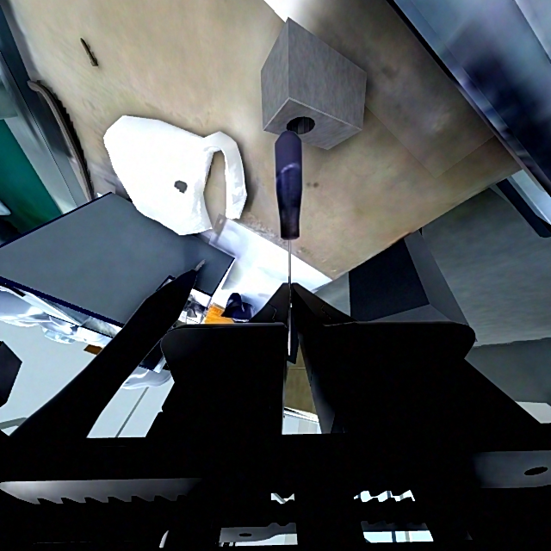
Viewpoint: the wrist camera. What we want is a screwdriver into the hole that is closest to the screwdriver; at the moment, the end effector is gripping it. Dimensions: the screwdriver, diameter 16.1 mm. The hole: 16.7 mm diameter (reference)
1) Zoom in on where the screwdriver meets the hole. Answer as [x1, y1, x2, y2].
[210, 100, 380, 270]
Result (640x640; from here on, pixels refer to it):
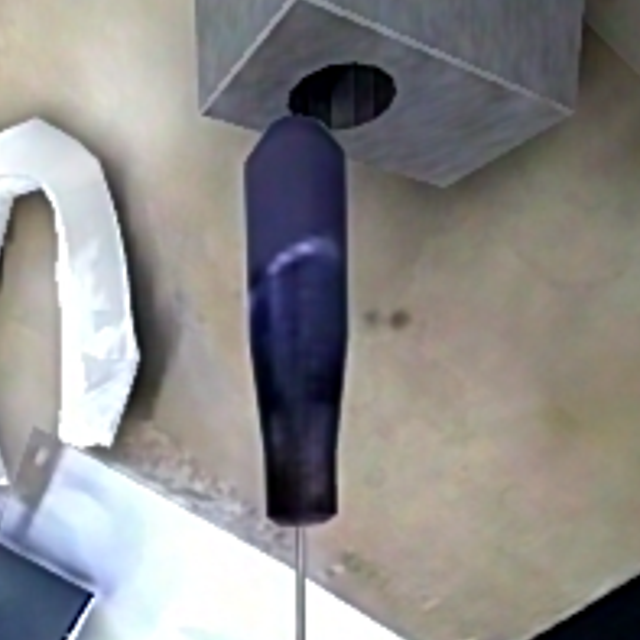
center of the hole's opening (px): (341, 99)
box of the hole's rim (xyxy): [288, 62, 396, 130]
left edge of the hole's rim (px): (286, 104)
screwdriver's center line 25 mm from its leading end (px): (297, 314)
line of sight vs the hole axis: 62.4°
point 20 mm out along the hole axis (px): (340, 245)
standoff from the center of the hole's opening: 0.0066 m
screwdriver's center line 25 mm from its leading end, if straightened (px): (296, 318)
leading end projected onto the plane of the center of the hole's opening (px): (294, 84)

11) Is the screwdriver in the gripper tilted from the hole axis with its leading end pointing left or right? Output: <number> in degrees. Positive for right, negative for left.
-0.4

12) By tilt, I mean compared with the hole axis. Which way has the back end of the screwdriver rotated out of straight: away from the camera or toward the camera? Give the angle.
Toward the camera, 4.2°

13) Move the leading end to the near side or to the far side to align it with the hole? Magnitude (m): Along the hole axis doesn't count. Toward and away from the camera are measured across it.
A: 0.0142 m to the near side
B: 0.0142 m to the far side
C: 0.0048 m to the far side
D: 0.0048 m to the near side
C
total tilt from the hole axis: 4.2°
